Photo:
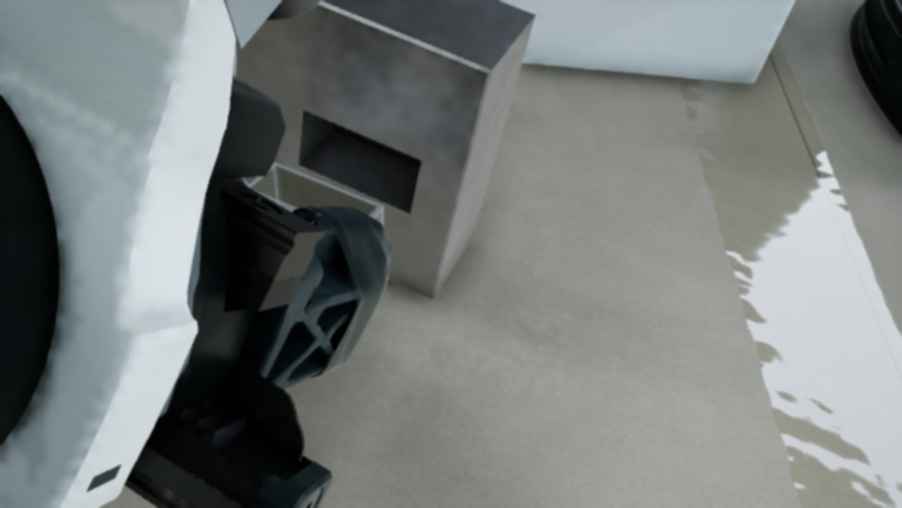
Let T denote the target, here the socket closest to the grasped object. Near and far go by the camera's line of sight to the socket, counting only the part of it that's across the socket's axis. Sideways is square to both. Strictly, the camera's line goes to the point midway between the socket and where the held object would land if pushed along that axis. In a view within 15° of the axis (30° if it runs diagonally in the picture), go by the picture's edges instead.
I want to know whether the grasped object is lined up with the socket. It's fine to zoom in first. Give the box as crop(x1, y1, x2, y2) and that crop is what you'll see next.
crop(210, 30, 490, 310)
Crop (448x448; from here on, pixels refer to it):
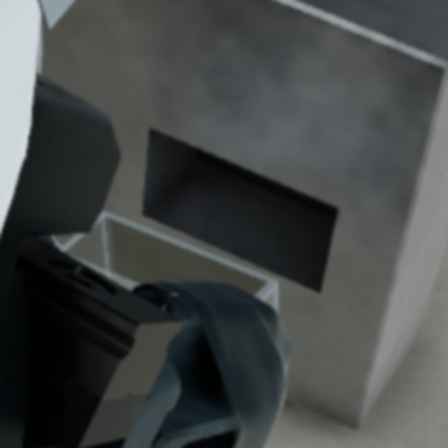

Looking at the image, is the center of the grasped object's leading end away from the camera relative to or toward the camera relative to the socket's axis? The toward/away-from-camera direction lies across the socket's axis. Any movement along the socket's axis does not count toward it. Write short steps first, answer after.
Leading end at (191, 285), socket at (236, 211)
Gap along the axis ≈ 13.2 mm
Pushed straight in, it lands at (234, 235)
Its miss has a component of 19.2 px away from the camera
Scale that way ≈ 4.79 px/mm
Offset = 19.2 / 4.79 = 4.0 mm
Answer: Away

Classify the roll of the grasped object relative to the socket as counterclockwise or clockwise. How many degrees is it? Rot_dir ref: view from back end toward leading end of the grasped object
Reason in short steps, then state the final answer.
Across its leading end, its midline runs from (108, 251) to (278, 321)
Matched to the socket, that would run from (107, 241) to (277, 331)
So it's rolled about 7° counterclockwise
Answer: Counterclockwise, 7°

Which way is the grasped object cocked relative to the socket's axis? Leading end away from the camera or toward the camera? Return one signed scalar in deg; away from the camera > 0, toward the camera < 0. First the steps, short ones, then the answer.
Leading end at (191, 285)
10 mm back along its center line: (150, 325)
If it were straight, that would be at (155, 326)
The difference has a component of 2.9 px away from the camera
At about 4.67 px/mm, that's 2.9 / 4.67 = 0.6 mm
Its back end leans asin(0.6 / 10) = 3° that way, so its leading end points toward the camera
Answer: -3

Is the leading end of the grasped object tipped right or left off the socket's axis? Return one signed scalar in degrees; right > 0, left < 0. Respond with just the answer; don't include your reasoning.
4

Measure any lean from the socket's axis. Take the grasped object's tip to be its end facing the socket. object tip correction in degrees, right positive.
-4

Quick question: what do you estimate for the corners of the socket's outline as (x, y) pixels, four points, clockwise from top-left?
(149, 127), (338, 208), (320, 293), (141, 214)

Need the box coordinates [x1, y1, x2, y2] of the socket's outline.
[141, 127, 338, 293]

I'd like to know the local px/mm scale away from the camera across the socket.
4.9

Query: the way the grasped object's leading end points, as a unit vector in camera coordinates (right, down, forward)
[0.47, -0.58, 0.66]

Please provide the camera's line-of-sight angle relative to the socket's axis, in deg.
45°

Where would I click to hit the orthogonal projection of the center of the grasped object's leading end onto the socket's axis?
(192, 261)
